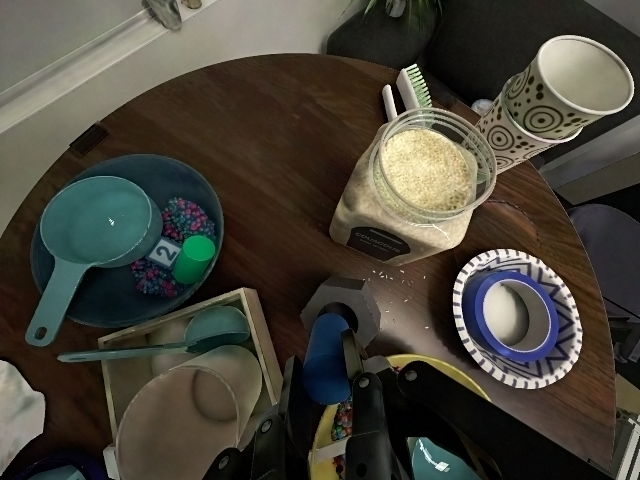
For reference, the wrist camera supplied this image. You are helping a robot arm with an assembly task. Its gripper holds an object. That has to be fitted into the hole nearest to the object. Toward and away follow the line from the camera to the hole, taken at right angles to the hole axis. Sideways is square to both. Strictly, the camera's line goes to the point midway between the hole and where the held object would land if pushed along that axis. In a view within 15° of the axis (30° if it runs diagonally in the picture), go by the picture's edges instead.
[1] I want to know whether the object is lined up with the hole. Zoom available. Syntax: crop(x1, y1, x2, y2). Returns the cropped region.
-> crop(260, 280, 400, 420)
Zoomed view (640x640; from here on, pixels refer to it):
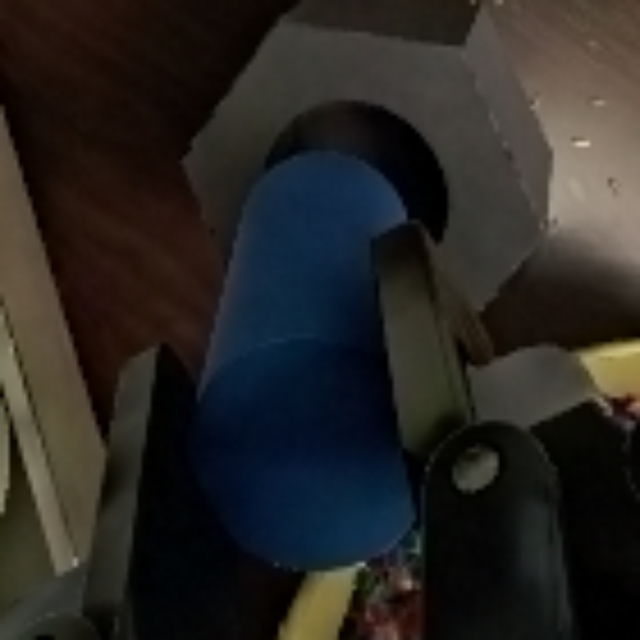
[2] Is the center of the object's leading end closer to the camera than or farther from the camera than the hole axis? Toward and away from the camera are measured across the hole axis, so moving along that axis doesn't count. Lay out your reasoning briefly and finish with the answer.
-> Leading end at (324, 231), hole at (353, 194)
Gap along the axis ≈ 7.4 mm
Pushed straight in, it lands at (334, 215)
Its miss has a component of 28.0 px farther from the camera
Scale that way ≈ 5.17 px/mm
Offset = 28.0 / 5.17 = 5.4 mm
=> farther
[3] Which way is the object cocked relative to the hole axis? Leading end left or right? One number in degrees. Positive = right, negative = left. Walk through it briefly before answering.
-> Leading end at (324, 231)
50 mm back along its center line: (311, 407)
If it were straight, that would be at (234, 386)
The difference has a component of 78.0 px right
At about 8.04 px/mm, that's 78.0 / 8.04 = 9.7 mm
Its back end leans asin(9.7 / 50) = 11° that way, so its leading end points left
=> -11
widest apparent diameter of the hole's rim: 198 px
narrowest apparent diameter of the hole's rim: 176 px
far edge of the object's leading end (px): (285, 302)
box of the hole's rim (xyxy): [262, 100, 448, 288]
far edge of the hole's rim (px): (309, 271)
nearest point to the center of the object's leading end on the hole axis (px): (344, 210)
